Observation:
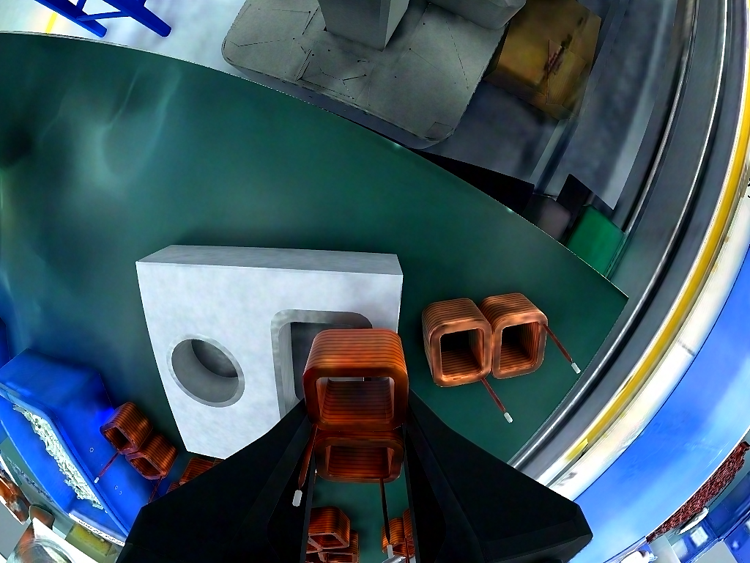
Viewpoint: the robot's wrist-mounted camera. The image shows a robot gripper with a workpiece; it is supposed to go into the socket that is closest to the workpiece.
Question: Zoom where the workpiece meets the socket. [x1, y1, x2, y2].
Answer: [170, 200, 530, 560]
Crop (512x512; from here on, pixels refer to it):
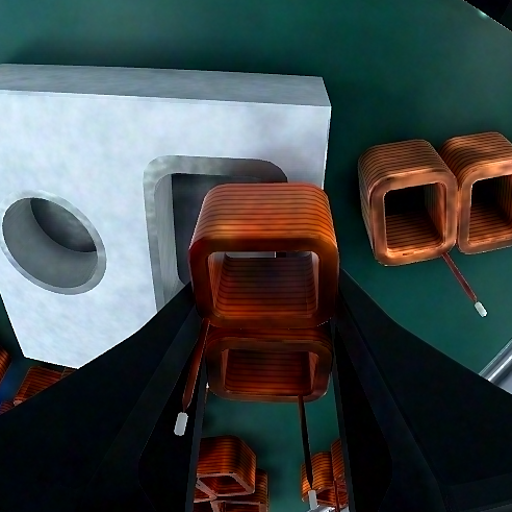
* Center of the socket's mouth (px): x=217, y=265
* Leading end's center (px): x=269, y=273
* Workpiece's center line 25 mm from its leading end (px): x=266, y=343
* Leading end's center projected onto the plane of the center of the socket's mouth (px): x=269, y=260

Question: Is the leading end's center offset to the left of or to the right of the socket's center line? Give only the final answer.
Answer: Right

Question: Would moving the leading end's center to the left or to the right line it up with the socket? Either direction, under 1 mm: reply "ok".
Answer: Left

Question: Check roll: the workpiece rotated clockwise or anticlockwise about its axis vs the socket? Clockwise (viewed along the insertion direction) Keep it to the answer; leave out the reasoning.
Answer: Anticlockwise

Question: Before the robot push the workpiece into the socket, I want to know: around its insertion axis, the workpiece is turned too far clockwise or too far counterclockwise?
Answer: Too far counterclockwise

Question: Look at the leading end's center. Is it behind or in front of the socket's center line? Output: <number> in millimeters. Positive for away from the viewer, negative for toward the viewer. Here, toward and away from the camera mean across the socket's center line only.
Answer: -4

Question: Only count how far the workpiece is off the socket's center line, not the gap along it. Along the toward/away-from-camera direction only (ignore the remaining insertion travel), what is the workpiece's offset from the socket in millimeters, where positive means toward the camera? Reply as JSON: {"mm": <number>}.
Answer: {"mm": 4}

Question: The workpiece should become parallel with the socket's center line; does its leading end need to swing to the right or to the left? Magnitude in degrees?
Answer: 0°

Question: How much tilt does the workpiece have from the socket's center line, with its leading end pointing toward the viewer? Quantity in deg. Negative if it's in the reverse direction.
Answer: 0

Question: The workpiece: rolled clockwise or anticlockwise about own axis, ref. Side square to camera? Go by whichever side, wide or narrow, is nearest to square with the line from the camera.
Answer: Anticlockwise
